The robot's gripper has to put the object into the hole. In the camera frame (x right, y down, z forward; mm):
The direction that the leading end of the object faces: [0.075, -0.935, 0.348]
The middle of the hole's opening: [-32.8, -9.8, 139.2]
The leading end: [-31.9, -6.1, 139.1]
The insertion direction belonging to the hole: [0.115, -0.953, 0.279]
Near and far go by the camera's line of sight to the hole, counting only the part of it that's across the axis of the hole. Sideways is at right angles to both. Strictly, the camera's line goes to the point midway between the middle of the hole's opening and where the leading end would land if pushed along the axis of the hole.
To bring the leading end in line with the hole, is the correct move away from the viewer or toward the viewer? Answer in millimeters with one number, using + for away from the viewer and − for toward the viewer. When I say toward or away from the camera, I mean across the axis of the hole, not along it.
-1
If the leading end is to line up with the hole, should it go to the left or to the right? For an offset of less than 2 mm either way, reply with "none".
none
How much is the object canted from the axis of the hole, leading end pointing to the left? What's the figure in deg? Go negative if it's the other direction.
1.1
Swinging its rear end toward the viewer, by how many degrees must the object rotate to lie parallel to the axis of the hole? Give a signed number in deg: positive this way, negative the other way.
-4.6
